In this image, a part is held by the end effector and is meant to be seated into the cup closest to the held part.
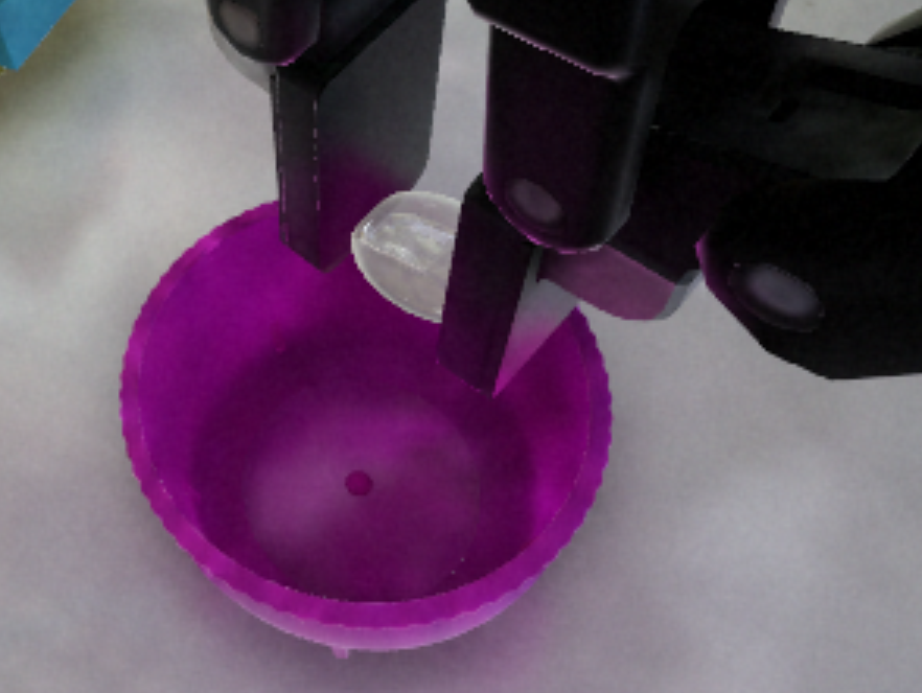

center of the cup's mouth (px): (353, 373)
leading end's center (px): (430, 270)
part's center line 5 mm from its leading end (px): (443, 241)
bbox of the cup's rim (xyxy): [137, 198, 590, 600]
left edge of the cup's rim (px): (138, 362)
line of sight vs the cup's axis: 29°
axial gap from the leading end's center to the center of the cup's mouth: 5.0 mm
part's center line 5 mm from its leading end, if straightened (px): (431, 247)
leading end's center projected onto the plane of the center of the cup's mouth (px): (429, 292)
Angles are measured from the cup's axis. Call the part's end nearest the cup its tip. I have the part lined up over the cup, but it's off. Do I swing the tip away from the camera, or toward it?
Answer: Away from the camera.
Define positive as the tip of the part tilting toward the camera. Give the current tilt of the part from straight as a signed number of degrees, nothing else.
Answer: 15
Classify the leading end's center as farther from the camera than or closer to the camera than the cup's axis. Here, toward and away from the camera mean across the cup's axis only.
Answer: farther
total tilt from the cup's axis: 22°
